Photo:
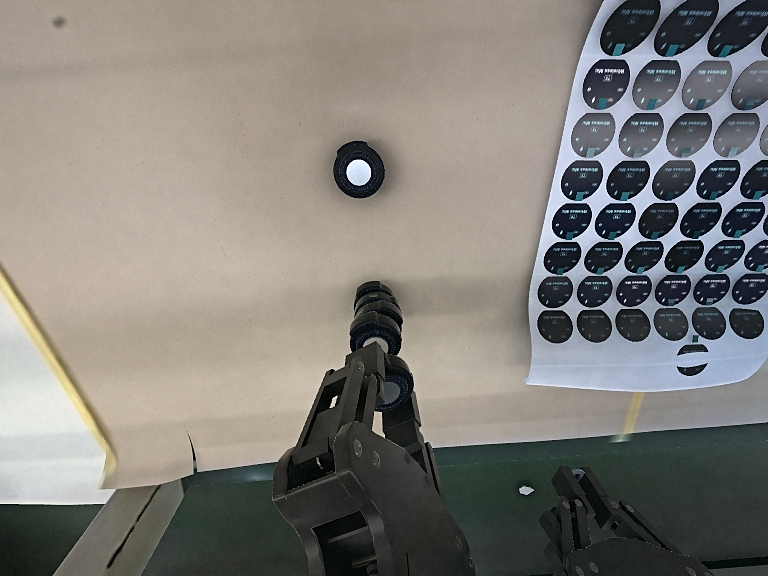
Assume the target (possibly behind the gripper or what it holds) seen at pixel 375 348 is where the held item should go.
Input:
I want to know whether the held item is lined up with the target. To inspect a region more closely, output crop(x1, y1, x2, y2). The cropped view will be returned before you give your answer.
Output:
crop(320, 310, 430, 420)
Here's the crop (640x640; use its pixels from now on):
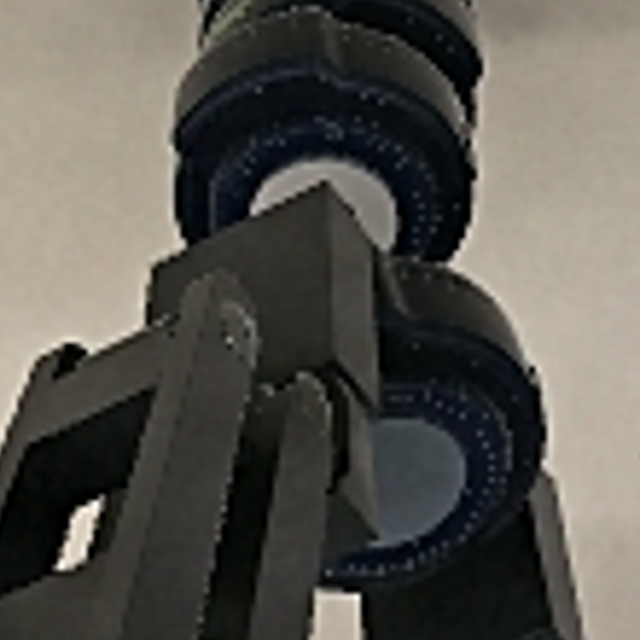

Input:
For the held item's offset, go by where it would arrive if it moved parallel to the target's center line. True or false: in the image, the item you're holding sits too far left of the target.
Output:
False

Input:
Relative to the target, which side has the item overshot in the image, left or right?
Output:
Right

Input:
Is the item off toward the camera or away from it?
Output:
away

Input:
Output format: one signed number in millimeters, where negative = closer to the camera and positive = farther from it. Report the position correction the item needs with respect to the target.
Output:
-6.3

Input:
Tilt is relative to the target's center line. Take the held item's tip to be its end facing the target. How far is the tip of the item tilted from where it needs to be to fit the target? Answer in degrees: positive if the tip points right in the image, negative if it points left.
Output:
-8°

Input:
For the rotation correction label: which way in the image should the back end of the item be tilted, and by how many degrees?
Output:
Left, 8°

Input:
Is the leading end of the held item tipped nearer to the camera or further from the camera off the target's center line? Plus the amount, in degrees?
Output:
further, 1°
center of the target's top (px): [323, 225]
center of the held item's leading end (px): [356, 381]
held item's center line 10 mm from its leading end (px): [375, 459]
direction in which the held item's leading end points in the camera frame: [-0.17, -0.41, 0.90]
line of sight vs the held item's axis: 41°
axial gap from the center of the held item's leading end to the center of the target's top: 14.8 mm
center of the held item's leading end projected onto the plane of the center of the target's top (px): [352, 277]
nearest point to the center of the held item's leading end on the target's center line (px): [324, 326]
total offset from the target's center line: 6.8 mm
